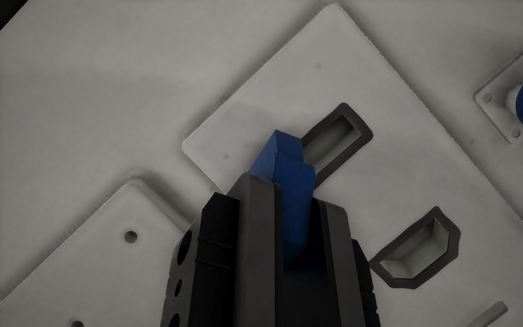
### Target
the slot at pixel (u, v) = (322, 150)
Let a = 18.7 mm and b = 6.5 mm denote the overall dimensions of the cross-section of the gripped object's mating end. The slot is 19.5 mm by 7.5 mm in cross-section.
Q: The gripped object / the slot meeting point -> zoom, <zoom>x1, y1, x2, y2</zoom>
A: <zoom>100, 10, 390, 300</zoom>
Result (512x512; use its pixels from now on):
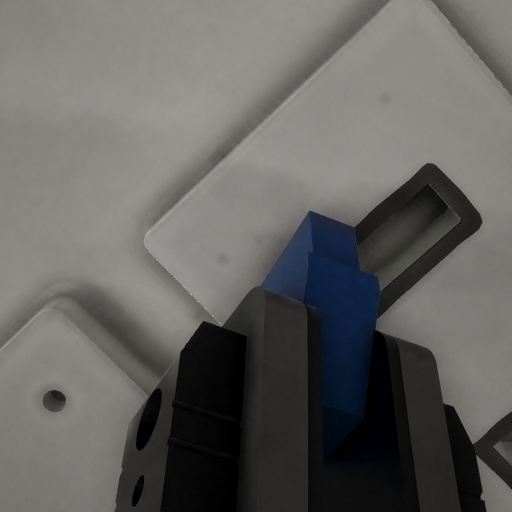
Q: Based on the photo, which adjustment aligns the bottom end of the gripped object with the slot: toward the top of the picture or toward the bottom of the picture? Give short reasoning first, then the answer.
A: Leading end at (299, 267), slot at (393, 248)
Gap along the axis ≈ 6.6 mm
Pushed straight in, it lands at (298, 256)
Its miss has a component of 7.7 px toward the bottom of the picture
Scale that way ≈ 7.03 px/mm
Offset = 7.7 / 7.03 = 1.1 mm
=> Up
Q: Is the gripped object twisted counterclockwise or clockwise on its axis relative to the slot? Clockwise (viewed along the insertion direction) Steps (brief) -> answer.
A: Across its leading end, its midline runs from (276, 260) to (320, 275)
Matched to the slot, that would run from (282, 254) to (315, 280)
So it's rolled about 21° counterclockwise
=> Counterclockwise
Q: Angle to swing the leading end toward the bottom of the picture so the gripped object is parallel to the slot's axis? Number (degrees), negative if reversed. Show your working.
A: Leading end at (299, 267)
10 mm back along its center line: (302, 323)
If it were straight, that would be at (300, 287)
The difference has a component of 38.3 px toward the bottom of the picture
At about 7.9 px/mm, that's 38.3 / 7.9 = 4.8 mm
Its tail end leans asin(4.8 / 10) = 29° that way, so its leading end points toward the top of the picture
=> 29
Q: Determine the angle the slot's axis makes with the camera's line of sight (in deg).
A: 15
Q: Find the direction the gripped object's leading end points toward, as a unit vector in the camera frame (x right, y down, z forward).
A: [-0.02, -0.68, 0.73]
